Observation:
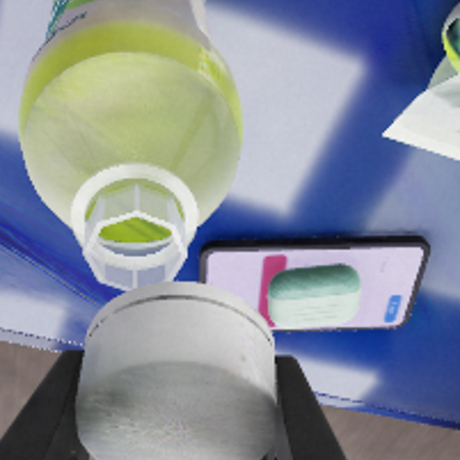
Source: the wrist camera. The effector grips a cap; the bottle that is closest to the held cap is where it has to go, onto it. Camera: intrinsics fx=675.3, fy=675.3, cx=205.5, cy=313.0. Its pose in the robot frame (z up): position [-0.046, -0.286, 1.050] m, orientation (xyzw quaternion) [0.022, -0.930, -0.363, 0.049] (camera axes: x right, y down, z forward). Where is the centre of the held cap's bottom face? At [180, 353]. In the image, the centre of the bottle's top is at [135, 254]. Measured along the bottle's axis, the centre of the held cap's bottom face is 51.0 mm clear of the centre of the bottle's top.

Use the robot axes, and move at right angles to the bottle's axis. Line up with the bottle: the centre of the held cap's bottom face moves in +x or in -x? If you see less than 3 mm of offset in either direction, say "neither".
+x
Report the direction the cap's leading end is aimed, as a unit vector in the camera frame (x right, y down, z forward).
[0.00, -0.68, 0.73]
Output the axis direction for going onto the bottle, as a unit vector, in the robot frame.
[0.00, 0.00, -1.00]
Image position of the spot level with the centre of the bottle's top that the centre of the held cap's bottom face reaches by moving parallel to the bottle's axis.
[169, 185]
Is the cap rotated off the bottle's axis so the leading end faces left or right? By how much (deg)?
5° right
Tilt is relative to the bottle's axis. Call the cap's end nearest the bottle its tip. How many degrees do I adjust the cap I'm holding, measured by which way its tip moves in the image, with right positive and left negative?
-5°
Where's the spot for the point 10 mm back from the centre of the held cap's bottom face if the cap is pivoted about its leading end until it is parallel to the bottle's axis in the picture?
[183, 400]
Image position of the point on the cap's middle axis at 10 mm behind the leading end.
[178, 400]
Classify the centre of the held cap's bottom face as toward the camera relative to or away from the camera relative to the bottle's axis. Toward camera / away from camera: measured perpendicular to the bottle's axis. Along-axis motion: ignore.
toward
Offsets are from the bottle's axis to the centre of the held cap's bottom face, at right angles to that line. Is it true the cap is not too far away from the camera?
Yes
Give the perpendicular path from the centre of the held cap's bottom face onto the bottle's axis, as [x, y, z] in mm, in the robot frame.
[7.3, 19.1, 0.0]
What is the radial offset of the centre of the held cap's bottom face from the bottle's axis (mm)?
20.5
